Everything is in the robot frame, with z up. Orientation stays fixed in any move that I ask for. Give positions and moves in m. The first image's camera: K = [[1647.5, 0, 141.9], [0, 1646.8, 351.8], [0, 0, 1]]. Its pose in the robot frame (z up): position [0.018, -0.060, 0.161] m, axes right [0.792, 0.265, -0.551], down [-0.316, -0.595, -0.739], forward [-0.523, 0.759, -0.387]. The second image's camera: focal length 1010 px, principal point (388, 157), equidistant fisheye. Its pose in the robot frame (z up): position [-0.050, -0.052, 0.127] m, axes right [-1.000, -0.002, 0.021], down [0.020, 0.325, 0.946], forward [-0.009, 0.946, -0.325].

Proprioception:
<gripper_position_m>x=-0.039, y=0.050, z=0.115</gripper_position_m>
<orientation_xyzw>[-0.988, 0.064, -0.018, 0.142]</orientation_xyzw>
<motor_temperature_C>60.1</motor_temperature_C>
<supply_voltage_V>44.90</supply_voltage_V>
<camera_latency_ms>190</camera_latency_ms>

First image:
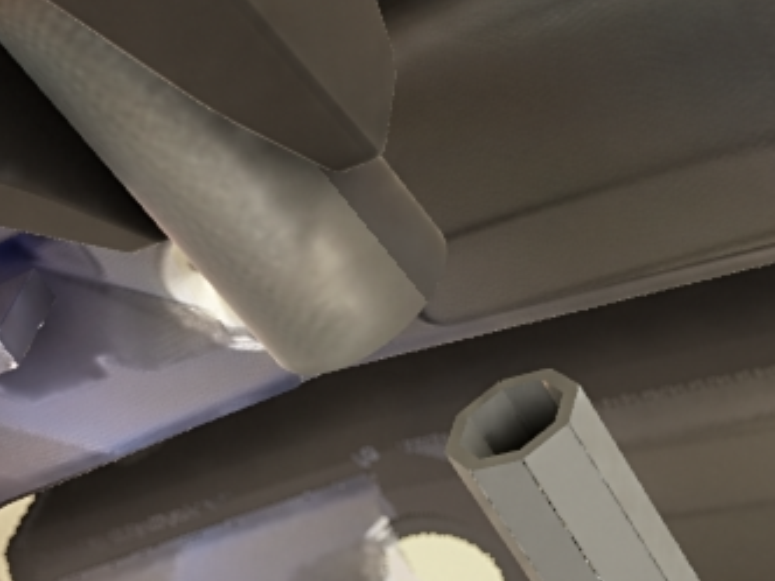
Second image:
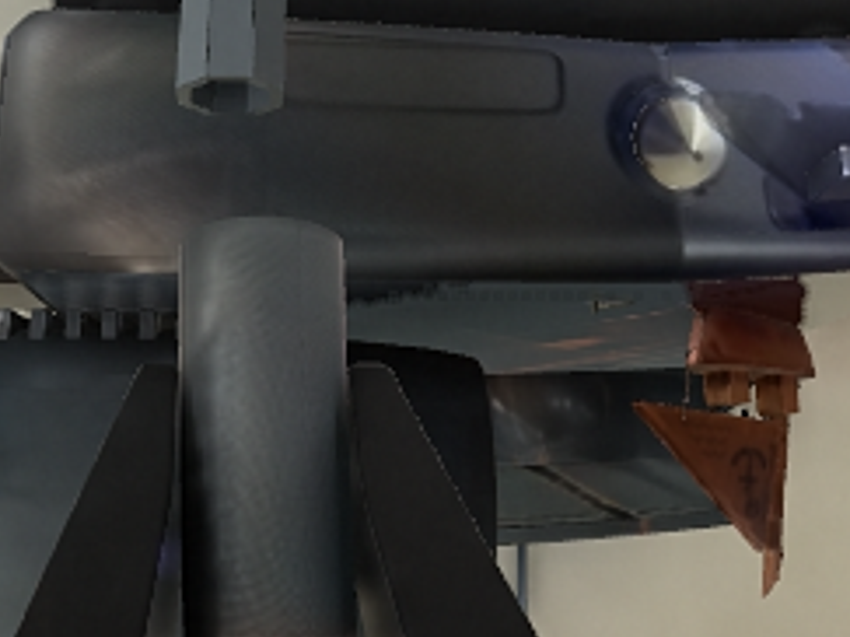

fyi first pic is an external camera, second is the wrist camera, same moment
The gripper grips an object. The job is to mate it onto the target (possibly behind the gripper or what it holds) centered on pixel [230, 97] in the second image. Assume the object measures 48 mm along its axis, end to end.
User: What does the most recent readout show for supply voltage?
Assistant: 44.90 V
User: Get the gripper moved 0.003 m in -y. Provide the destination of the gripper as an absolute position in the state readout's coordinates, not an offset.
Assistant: x=-0.039, y=0.047, z=0.115
